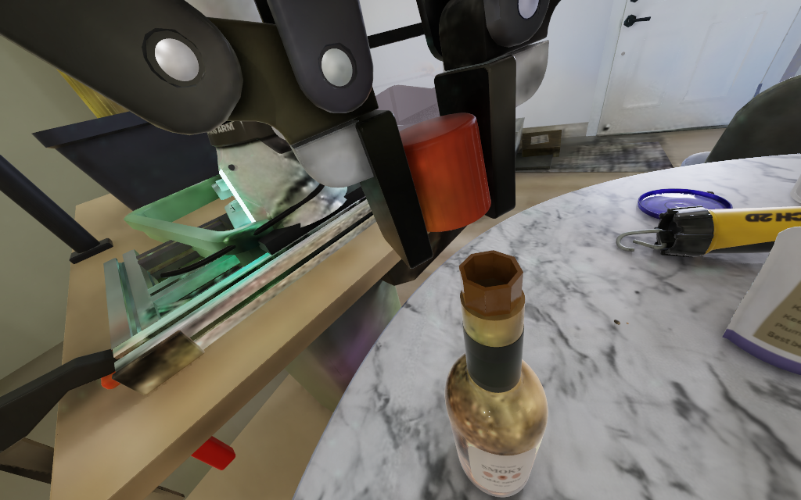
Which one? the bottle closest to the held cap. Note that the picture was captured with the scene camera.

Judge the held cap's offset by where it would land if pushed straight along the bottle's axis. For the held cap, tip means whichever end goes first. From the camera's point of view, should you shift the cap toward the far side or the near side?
The near side
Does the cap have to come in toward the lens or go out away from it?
in
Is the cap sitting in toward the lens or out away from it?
out
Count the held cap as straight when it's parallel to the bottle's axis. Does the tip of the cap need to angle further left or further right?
Further left
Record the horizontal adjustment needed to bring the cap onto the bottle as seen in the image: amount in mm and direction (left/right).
11 mm right
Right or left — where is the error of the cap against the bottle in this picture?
Left
